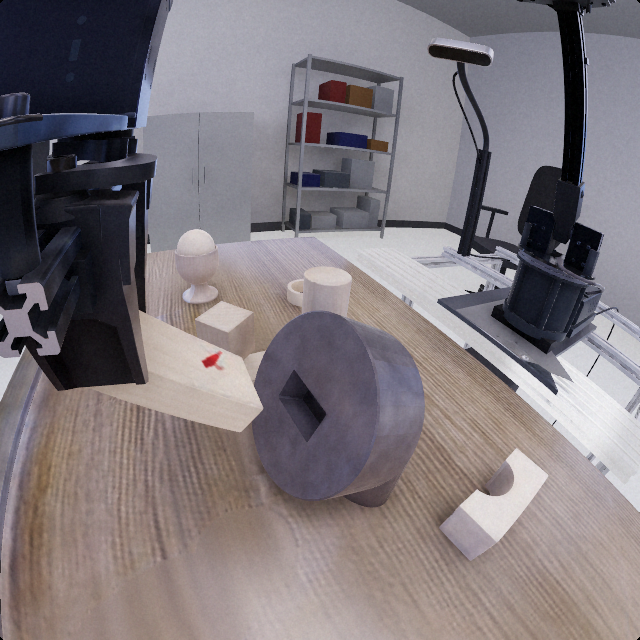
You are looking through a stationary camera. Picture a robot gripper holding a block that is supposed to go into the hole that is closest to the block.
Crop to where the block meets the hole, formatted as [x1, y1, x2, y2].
[50, 270, 370, 590]
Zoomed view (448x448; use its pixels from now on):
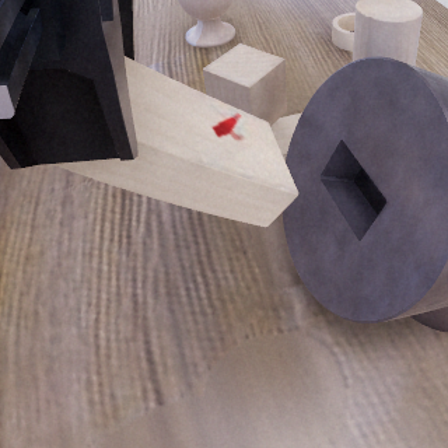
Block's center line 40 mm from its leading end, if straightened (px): (131, 152)
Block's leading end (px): (268, 172)

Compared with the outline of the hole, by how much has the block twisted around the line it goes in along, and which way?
Clockwise, 5°.

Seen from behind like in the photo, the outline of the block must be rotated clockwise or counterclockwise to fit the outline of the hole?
counterclockwise

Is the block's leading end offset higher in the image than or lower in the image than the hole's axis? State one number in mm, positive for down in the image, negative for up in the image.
-2.3
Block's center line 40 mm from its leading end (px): (142, 128)
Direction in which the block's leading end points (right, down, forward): [0.60, 0.39, 0.69]
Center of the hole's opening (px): (350, 188)
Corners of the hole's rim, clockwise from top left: (341, 138), (387, 201), (359, 242), (319, 177)
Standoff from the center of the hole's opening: 32.5 mm
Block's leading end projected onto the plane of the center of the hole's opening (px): (354, 181)

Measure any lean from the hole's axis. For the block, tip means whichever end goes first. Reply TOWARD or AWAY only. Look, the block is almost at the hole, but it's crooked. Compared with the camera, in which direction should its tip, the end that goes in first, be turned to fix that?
TOWARD

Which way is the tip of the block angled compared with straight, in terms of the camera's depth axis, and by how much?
Away from the camera, 9°

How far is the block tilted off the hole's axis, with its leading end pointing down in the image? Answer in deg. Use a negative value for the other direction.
9

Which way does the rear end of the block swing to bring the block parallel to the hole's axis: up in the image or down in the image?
Down

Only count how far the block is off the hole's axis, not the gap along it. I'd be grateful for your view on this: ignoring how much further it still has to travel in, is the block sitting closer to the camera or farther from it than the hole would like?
closer

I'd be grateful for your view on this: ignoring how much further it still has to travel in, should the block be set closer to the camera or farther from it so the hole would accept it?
farther
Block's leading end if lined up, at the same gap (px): (264, 180)
